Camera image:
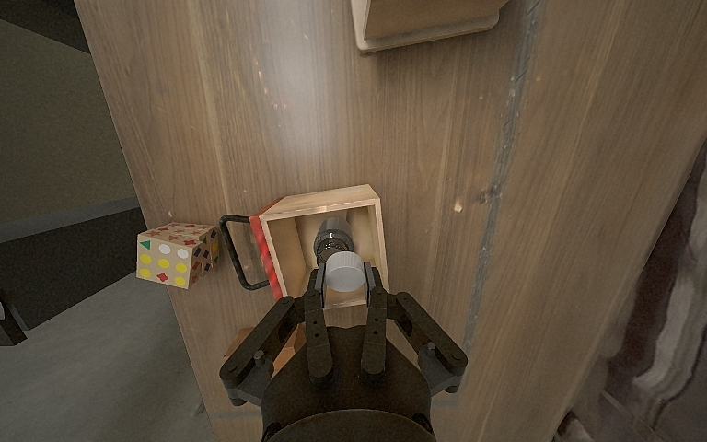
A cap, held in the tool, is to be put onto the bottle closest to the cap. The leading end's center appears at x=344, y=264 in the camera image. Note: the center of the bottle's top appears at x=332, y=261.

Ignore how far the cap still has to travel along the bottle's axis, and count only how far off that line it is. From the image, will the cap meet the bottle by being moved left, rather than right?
Yes
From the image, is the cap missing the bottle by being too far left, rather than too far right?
No
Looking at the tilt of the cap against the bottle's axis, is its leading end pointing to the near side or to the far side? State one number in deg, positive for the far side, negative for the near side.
-18.6
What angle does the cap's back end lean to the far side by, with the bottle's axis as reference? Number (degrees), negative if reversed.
+18.6
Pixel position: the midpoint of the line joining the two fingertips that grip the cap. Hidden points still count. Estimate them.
x=345, y=273
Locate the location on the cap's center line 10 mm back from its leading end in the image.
x=345, y=272
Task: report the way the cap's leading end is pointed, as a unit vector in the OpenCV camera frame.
[-0.05, -0.60, 0.80]
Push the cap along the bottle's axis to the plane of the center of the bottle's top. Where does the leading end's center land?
x=344, y=260
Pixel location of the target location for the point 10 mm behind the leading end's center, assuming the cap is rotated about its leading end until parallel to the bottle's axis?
x=344, y=270
